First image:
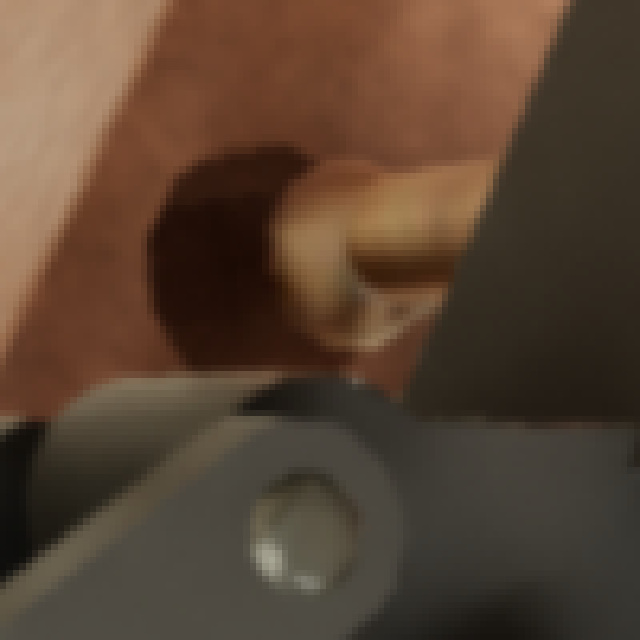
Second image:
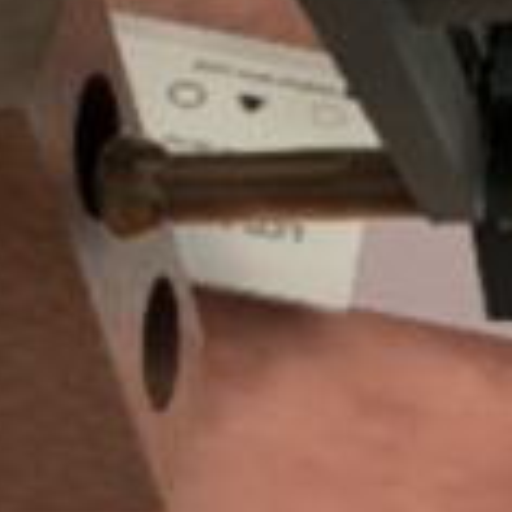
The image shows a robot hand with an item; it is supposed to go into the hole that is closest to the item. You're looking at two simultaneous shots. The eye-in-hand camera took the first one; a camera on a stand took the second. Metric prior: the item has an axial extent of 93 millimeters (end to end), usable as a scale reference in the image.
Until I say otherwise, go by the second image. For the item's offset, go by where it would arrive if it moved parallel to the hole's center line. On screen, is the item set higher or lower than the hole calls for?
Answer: lower

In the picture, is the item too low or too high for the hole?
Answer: It's too low in the picture.
